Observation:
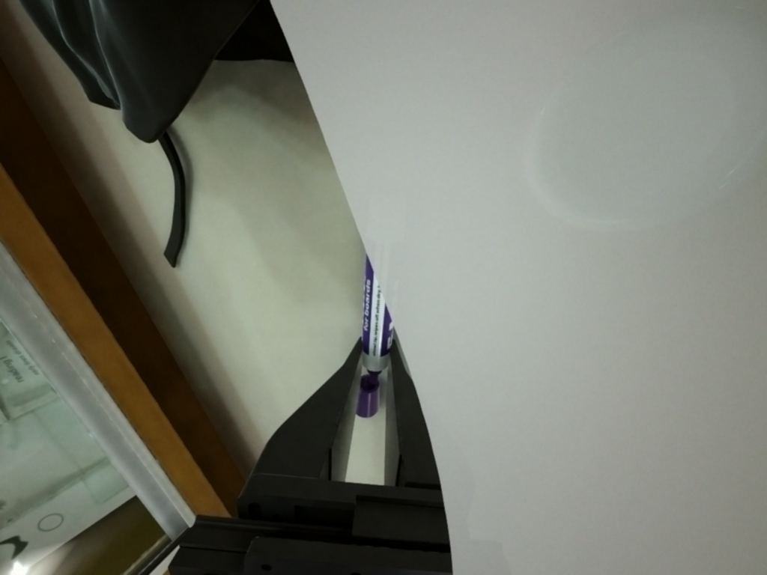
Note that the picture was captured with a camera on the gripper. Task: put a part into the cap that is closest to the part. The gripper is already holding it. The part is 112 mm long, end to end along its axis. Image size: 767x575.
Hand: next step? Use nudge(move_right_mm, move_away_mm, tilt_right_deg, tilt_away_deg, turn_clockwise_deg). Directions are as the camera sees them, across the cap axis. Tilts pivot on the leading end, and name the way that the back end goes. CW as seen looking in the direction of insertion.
nudge(-3.7, 5.9, 1, 0, 0)

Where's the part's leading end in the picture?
(373, 383)

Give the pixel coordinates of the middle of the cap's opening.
(367, 383)

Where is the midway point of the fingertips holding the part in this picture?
(378, 346)

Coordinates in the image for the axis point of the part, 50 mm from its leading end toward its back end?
(378, 318)

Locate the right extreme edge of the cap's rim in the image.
(376, 384)

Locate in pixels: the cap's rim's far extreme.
(368, 376)

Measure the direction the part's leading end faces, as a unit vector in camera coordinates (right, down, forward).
[-0.07, 0.87, 0.49]

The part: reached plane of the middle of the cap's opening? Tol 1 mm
no

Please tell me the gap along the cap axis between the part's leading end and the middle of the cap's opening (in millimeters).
7.4 mm

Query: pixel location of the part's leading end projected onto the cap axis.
(368, 375)

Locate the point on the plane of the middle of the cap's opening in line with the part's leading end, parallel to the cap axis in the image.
(372, 391)
